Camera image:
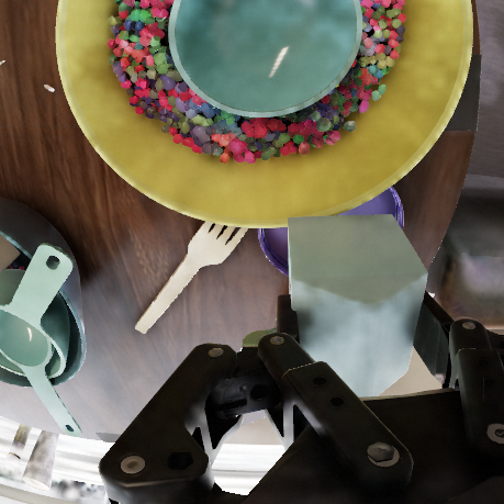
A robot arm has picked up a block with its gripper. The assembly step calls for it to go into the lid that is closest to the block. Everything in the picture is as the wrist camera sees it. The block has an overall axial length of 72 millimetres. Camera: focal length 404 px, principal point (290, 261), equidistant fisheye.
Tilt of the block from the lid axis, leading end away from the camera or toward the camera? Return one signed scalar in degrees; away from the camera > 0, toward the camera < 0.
+7
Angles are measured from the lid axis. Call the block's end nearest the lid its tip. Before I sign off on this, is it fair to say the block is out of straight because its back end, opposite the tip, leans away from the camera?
No
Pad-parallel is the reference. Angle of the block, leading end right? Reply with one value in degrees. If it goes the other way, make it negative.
+1
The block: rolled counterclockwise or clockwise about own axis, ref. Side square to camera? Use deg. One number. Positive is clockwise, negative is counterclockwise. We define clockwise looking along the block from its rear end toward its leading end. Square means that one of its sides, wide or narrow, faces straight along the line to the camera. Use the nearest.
+16
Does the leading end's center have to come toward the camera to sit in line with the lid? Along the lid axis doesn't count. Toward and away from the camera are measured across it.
no
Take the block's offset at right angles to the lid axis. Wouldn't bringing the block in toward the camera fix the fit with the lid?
No
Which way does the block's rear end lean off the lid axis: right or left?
right
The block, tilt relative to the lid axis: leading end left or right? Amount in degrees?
left, 2°
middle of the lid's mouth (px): (332, 229)
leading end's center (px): (338, 261)
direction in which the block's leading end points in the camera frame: [-0.04, -0.49, 0.87]
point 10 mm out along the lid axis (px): (333, 238)
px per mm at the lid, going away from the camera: 1.3
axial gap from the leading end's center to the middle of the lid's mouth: 54.5 mm
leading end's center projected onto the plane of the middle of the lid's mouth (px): (327, 207)
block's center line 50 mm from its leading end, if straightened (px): (353, 335)
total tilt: 8°
